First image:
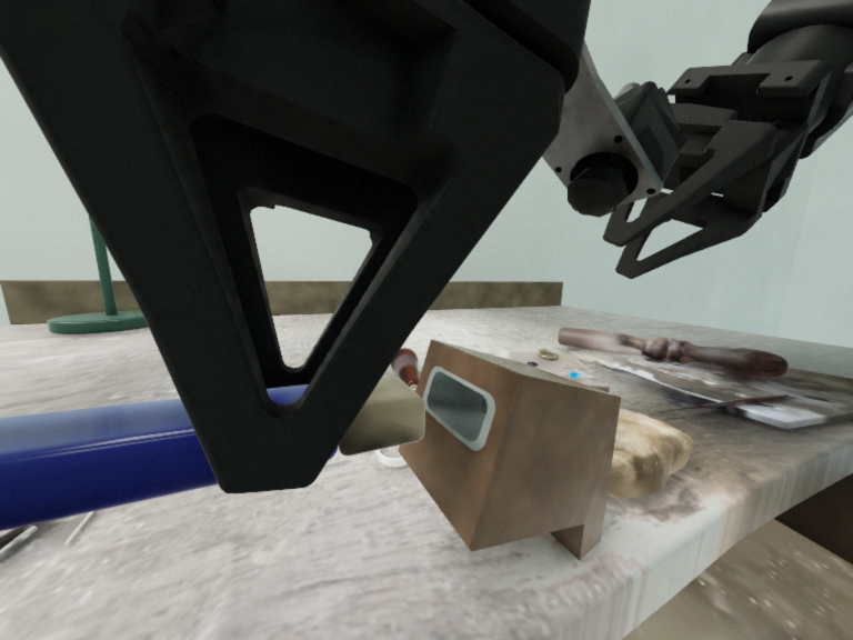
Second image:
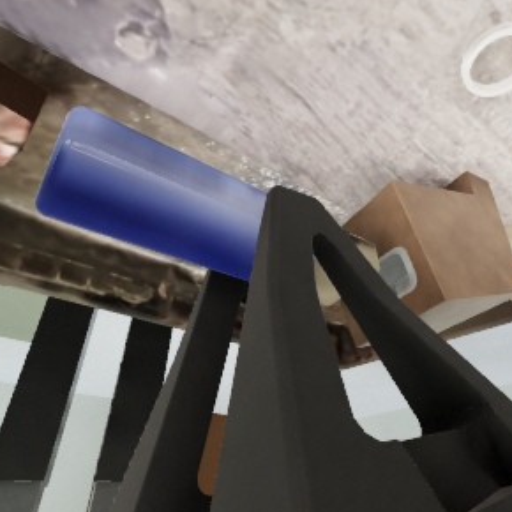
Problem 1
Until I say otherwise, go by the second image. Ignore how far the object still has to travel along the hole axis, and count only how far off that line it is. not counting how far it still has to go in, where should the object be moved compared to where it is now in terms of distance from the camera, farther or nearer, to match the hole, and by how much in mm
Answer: farther, 0.9 mm
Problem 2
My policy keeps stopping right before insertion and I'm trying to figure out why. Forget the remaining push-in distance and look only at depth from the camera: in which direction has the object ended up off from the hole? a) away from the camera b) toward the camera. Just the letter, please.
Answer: b
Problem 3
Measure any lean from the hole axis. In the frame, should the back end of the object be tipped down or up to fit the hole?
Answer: down
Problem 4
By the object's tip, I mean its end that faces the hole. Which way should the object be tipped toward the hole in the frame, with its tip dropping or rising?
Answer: rising
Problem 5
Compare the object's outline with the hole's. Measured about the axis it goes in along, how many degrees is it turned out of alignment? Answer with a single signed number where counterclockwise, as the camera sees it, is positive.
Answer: +4 degrees
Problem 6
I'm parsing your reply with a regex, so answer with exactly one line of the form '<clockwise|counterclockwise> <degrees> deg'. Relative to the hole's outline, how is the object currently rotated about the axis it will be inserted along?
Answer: counterclockwise 4 deg
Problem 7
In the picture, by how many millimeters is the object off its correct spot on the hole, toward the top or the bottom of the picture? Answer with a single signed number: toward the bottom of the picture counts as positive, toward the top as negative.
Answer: -3.1 mm
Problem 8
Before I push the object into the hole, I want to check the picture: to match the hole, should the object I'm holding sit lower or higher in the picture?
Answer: lower
